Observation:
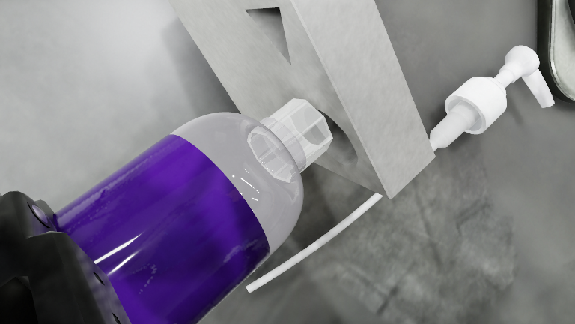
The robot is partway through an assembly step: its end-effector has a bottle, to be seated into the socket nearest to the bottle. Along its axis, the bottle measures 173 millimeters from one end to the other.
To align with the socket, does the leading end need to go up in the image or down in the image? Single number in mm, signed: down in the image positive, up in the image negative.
8.3
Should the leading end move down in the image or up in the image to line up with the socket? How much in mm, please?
down, 8.3 mm
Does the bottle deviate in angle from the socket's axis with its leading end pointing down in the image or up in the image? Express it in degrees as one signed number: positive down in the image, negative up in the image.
0.4
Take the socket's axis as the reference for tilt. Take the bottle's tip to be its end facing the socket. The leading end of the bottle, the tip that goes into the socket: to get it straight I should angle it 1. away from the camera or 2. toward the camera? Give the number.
2
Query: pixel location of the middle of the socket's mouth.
(330, 137)
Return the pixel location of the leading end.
(308, 124)
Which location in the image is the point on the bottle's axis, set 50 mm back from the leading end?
(193, 217)
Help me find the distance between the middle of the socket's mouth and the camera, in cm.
15.3 cm
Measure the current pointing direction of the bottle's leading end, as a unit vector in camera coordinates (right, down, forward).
[0.70, -0.58, 0.42]
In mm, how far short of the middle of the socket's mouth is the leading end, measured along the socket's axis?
3.0 mm
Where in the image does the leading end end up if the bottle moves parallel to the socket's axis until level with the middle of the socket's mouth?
(315, 118)
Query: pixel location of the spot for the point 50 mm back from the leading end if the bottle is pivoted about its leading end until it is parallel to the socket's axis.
(193, 220)
